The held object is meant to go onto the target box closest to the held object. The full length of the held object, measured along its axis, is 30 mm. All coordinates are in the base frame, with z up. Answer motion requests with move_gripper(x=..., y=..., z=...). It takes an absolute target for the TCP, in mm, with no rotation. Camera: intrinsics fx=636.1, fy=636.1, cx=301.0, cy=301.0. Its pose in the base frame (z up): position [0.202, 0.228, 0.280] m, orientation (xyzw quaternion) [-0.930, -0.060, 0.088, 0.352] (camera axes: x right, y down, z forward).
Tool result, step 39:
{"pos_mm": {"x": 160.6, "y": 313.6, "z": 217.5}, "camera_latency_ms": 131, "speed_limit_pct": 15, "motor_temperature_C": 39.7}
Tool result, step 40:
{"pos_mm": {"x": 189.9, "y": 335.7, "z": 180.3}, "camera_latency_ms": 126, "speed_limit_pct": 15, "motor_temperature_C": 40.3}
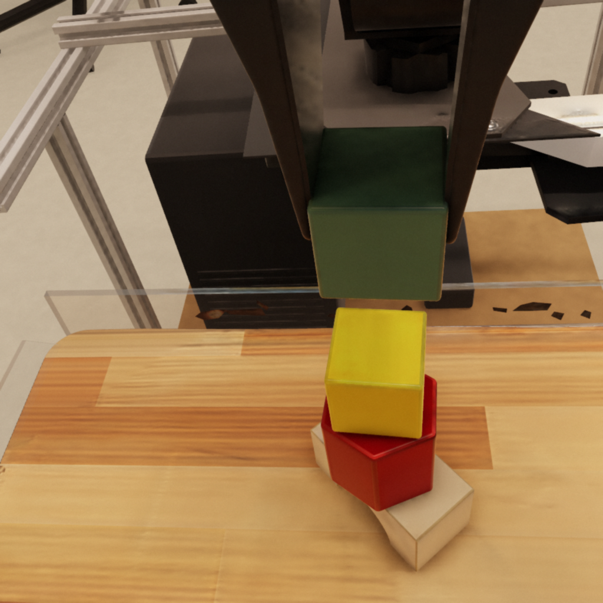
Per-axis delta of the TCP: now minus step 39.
{"x": 29.3, "y": 22.1, "z": -37.2}
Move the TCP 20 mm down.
move_gripper(x=189.9, y=335.7, z=160.3)
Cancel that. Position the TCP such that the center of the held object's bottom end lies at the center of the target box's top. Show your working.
Now at {"x": 189.9, "y": 335.7, "z": 180.3}
Move by {"x": -3.0, "y": 1.7, "z": -38.3}
x: 189.9 - 3.0 = 186.9
y: 335.7 + 1.7 = 337.4
z: 180.3 - 38.3 = 142.0
Answer: move_gripper(x=186.9, y=337.4, z=142.0)
